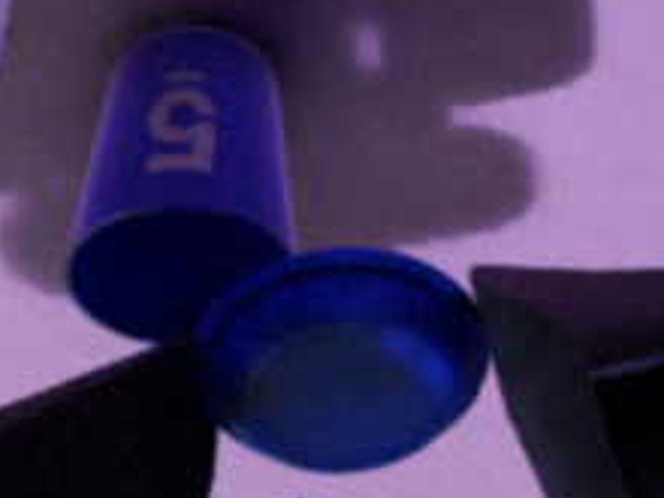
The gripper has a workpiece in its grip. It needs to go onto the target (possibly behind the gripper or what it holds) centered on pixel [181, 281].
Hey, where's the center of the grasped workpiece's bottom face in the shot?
(339,353)

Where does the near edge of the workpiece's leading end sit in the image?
(344,241)

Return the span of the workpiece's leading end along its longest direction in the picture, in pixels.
296 px

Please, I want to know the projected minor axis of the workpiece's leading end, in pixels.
211 px

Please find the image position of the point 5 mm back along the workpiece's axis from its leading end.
(343,384)

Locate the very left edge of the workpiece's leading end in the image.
(191,357)

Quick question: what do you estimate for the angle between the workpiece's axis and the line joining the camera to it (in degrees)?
47°

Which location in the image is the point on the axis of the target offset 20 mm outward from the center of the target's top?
(171,424)

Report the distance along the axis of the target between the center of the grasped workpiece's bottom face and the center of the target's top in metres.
0.0061 m

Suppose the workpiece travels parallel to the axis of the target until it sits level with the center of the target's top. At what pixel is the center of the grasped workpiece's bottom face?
(337,313)

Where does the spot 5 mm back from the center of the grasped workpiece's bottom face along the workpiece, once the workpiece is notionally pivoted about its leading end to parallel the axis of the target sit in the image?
(341,388)

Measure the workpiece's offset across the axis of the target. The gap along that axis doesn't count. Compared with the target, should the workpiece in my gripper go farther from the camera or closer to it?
It should go closer to the camera.

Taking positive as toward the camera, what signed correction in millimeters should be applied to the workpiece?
+6.5 mm

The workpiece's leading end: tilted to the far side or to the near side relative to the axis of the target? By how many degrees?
Far side, 11°

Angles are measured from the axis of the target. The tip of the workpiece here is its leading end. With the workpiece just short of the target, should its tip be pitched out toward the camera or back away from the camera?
Out toward the camera

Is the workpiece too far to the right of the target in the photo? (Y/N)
Y

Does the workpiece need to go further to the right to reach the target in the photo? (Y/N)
N

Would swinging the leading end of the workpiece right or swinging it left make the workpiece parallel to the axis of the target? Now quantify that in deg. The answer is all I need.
Right, 3°

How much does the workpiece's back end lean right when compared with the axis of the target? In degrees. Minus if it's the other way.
+3
